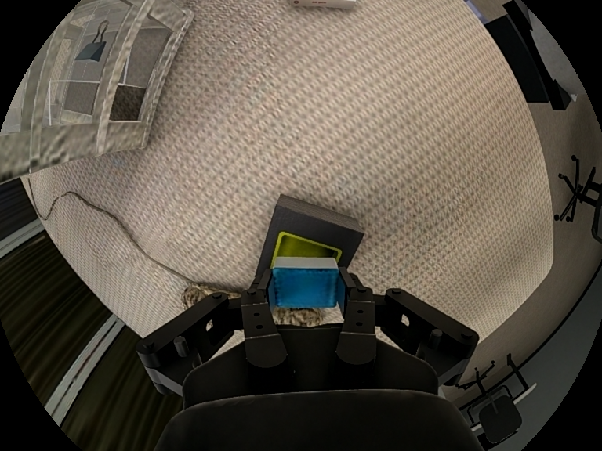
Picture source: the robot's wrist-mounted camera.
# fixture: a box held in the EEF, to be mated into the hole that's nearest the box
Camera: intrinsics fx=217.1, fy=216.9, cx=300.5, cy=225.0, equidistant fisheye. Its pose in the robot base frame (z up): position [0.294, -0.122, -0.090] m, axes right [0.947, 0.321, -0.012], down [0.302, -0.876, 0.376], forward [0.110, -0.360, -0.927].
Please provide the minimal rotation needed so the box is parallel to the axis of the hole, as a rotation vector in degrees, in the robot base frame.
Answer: [6, 1, 0]
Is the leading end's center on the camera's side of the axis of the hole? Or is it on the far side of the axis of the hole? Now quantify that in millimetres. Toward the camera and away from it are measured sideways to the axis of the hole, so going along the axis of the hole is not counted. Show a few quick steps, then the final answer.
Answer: Leading end at (305, 275), hole at (305, 261)
Gap along the axis ≈ 15.4 mm
Pushed straight in, it lands at (305, 265)
Its miss has a component of 3.6 px away from the camera
Scale that way ≈ 1.03 px/mm
Offset = 3.6 / 1.03 = 3.5 mm
Answer: Far side, 3.5 mm
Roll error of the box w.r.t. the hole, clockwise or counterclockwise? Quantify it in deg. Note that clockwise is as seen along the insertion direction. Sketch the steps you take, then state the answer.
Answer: Across its leading end, its midline runs from (276, 275) to (334, 275)
Matched to the hole, that would run from (277, 267) to (332, 283)
So it's rolled about 17° counterclockwise
Answer: Counterclockwise, 17°
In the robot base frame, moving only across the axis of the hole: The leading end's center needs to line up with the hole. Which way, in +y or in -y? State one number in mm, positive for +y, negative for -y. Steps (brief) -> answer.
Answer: Move right ≈ -0.3 mm, along [0.94, 0.34, 0.00]
Move away from the camera ≈ -3.5 mm, along [0.34, -0.94, 0.00]
y: -0.3 × 0.34 + -3.5 × -0.94 = 3.2 mm
Answer: 3.2
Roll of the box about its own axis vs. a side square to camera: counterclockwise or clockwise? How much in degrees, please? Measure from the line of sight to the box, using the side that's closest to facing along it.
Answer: Clockwise, 4°
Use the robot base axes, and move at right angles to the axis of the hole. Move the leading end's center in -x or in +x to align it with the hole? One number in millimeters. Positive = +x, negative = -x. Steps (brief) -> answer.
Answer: Move right ≈ -0.3 mm, along [0.94, 0.34, 0.00]
Move away from the camera ≈ -3.5 mm, along [0.34, -0.94, 0.00]
x: -0.3 × 0.94 + -3.5 × 0.34 = -1.5 mm
Answer: -1.5
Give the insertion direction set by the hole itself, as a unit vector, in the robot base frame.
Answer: [0.00, 0.00, -1.00]
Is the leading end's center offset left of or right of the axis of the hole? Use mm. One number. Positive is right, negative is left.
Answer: 0.3
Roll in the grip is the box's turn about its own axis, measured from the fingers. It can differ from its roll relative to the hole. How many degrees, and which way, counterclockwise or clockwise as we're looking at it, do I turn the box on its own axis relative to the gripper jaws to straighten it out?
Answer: 2 degrees counterclockwise
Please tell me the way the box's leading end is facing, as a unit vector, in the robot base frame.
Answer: [0.02, -0.10, -0.99]
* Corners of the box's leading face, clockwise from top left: (275, 255), (336, 256), (332, 293), (276, 292)
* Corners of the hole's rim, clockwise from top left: (283, 234), (340, 251), (324, 285), (271, 270)
